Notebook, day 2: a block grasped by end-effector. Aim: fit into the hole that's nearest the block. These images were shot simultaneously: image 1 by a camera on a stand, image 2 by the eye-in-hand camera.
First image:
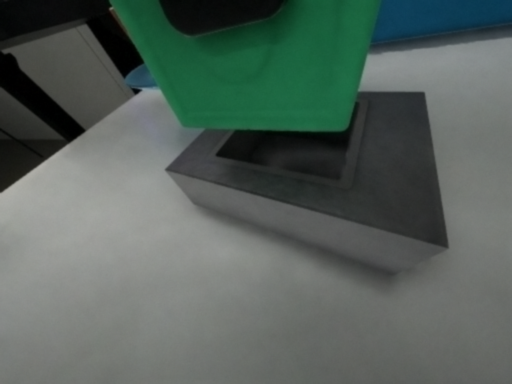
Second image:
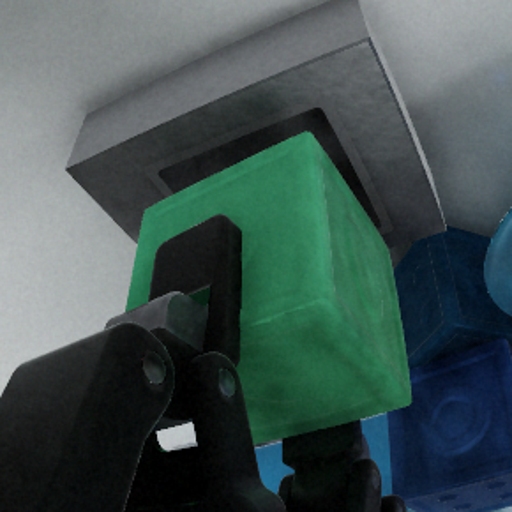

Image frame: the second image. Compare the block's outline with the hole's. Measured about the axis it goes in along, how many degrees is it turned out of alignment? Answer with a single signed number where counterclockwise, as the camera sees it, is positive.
+4 degrees
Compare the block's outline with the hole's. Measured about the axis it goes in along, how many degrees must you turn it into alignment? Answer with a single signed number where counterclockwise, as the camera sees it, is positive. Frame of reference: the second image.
-4 degrees
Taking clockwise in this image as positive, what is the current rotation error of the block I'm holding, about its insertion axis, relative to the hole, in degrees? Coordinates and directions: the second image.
-4°
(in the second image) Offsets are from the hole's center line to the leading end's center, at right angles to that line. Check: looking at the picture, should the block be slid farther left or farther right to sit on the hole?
Farther right
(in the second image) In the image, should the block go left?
No
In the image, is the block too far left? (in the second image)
Yes
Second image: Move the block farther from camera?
Yes
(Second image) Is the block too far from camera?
No
